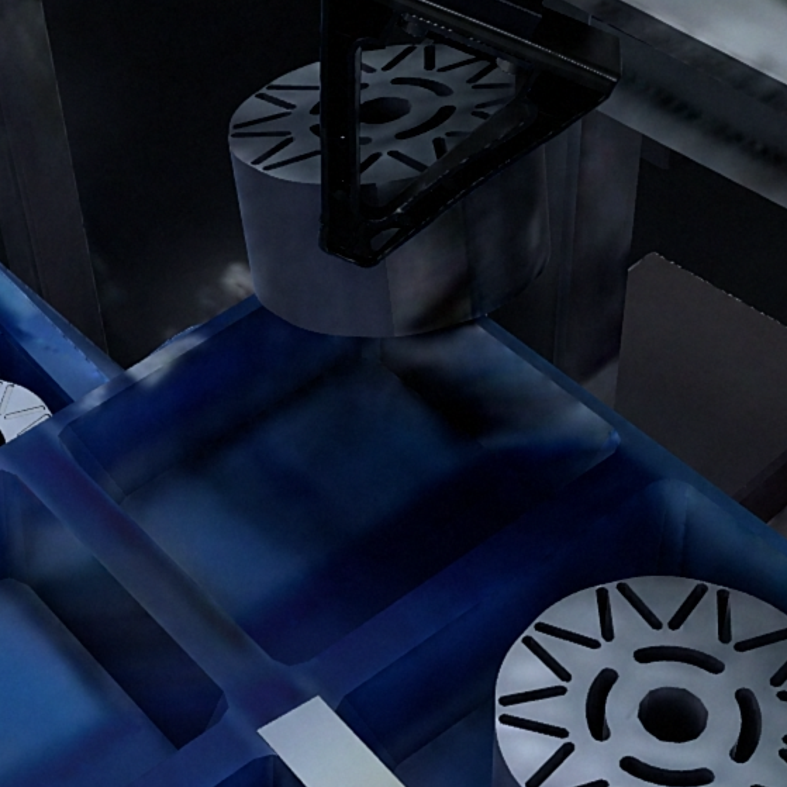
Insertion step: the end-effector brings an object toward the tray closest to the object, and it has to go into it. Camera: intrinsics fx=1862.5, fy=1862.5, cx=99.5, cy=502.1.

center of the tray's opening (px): (331, 438)
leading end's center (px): (399, 257)
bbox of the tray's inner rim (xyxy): [47, 241, 633, 676]
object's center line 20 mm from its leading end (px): (390, 187)
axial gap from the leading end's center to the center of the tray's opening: 29.4 mm
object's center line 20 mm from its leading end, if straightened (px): (397, 197)
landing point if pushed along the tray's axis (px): (400, 340)
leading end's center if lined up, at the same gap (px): (326, 356)
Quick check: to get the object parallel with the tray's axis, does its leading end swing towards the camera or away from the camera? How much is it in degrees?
away, 13°
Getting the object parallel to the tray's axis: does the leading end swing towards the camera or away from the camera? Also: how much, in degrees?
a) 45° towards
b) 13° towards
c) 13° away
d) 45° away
c
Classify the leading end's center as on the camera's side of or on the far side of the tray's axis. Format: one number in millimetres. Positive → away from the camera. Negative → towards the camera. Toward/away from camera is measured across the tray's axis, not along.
33.5
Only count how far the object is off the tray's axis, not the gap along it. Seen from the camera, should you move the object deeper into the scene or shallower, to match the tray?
Shallower
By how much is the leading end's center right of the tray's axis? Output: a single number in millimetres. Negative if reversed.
18.9
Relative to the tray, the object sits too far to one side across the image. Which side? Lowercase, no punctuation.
right
